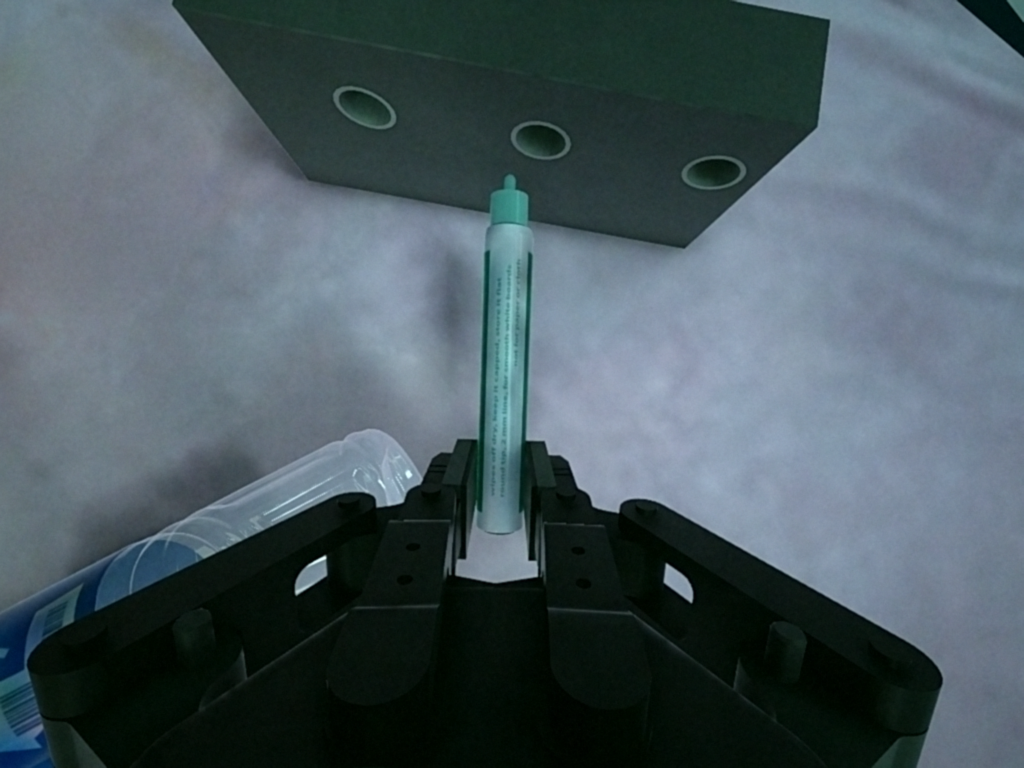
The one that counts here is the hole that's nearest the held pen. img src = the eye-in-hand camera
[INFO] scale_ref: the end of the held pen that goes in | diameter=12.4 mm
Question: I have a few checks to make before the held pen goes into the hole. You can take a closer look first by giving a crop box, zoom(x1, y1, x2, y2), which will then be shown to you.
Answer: zoom(380, 40, 650, 310)
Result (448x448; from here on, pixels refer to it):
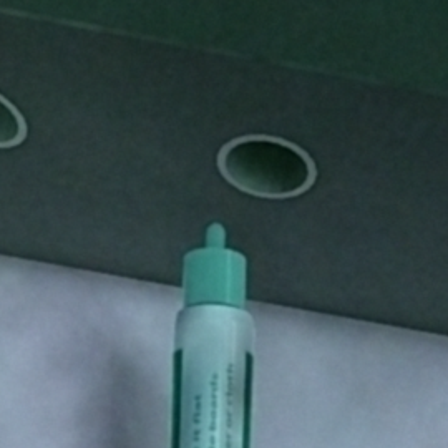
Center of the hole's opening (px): (266, 168)
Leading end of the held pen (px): (216, 223)
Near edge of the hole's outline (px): (272, 141)
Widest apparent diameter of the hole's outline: 84 px
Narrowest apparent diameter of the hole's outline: 51 px
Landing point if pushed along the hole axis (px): (227, 161)
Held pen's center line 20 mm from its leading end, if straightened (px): (199, 318)
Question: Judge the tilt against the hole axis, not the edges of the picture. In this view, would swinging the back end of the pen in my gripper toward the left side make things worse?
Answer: No
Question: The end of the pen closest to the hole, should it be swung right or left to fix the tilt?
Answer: It should be swung right.
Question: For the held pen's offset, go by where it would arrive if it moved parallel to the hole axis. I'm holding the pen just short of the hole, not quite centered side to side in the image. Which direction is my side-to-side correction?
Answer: Rightward.
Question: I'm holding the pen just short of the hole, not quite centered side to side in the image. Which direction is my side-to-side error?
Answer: Leftward.
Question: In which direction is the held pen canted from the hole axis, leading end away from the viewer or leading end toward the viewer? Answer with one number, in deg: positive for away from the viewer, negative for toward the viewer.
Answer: -5
